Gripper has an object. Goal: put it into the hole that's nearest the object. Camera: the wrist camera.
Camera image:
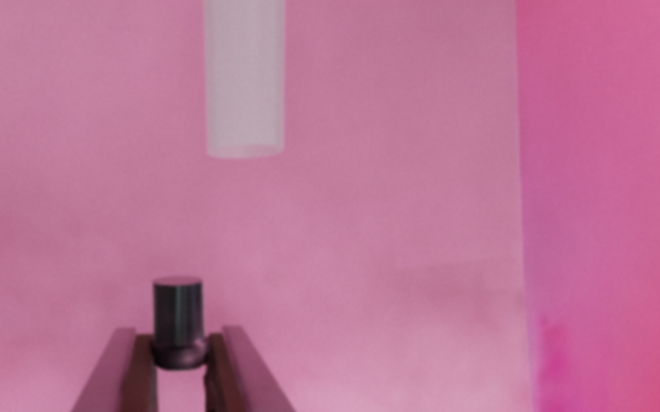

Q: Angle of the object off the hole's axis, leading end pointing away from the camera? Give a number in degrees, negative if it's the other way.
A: -6

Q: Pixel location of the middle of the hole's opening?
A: [245, 151]

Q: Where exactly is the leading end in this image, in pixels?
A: [177, 280]

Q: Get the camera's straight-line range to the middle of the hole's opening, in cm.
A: 6.6 cm

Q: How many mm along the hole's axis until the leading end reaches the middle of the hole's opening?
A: 16 mm

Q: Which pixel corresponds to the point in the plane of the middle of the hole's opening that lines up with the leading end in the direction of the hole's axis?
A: [172, 156]
